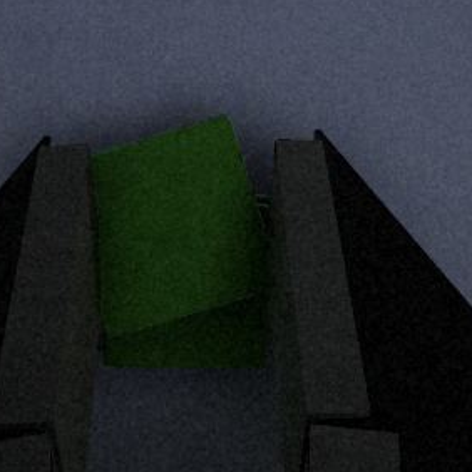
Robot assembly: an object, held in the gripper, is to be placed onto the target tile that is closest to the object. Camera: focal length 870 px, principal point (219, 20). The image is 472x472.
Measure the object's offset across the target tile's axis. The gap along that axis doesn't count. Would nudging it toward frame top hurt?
Yes
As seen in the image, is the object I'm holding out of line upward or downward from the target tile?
upward
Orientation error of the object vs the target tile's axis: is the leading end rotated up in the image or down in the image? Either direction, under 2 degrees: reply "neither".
Up
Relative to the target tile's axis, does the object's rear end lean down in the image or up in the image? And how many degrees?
Down, 13 degrees
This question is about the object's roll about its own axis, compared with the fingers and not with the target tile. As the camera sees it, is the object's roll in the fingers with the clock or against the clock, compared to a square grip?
against the clock
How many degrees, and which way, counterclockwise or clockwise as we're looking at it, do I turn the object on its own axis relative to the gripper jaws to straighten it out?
16 degrees clockwise
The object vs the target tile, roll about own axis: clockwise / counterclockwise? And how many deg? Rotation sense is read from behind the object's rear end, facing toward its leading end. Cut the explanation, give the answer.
Counterclockwise, 19 degrees
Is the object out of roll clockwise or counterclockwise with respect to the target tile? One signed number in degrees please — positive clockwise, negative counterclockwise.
-19
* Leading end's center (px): (167, 222)
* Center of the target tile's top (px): (187, 285)
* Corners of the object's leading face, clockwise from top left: (51, 164), (228, 111), (280, 278), (108, 329)
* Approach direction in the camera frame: [-0.05, 0.07, 1.00]
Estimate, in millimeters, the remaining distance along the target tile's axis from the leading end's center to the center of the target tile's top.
Can't tell exactly when looking along the axis: about 12 to 28 mm. A look from the side would settle it.
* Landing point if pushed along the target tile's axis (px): (168, 205)
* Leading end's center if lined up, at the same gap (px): (188, 313)
